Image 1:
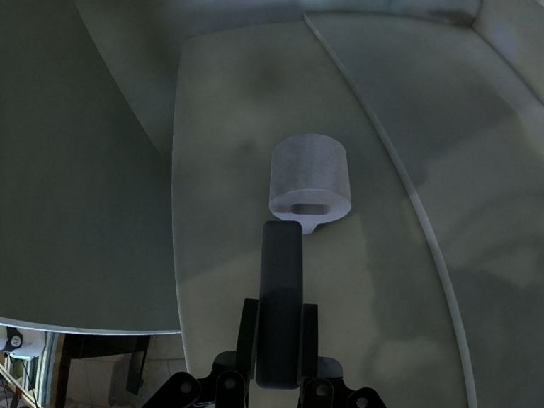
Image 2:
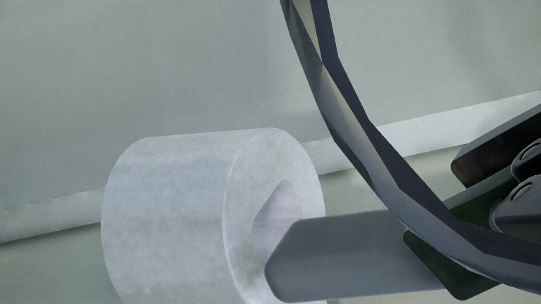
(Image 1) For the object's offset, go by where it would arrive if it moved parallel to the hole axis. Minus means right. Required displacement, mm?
-17.1 mm

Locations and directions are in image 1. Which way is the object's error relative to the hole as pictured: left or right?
Left

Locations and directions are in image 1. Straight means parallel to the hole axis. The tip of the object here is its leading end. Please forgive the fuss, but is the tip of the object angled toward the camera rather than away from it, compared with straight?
No

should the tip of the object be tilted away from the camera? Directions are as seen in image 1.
no

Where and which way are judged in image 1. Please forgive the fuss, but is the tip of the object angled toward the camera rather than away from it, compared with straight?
No
